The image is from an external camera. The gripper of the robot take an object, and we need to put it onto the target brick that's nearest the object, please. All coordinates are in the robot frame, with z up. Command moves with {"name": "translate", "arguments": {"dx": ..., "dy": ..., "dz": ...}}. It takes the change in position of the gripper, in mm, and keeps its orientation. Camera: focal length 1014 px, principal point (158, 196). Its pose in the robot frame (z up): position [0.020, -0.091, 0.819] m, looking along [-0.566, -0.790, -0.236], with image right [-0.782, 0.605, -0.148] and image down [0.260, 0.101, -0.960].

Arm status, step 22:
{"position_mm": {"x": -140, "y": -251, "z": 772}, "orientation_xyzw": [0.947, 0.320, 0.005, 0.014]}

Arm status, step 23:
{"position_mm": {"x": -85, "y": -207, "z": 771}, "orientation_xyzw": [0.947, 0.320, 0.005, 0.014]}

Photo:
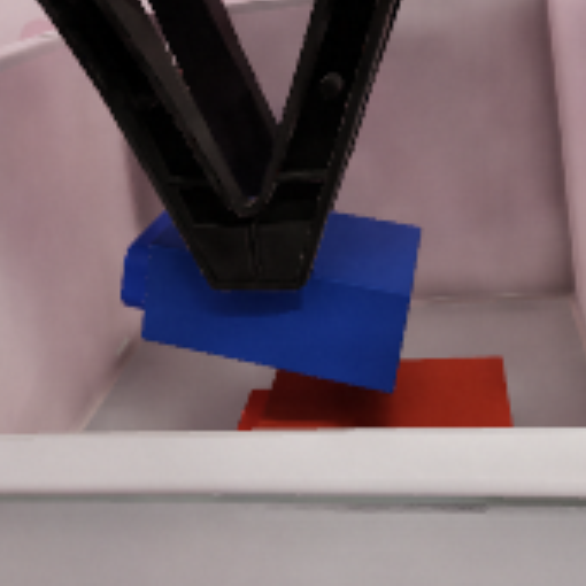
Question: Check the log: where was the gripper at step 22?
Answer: {"x": -140, "y": -251, "z": 772}

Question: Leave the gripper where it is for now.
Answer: {"name": "translate", "arguments": {"dx": 0, "dy": 0, "dz": 0}}
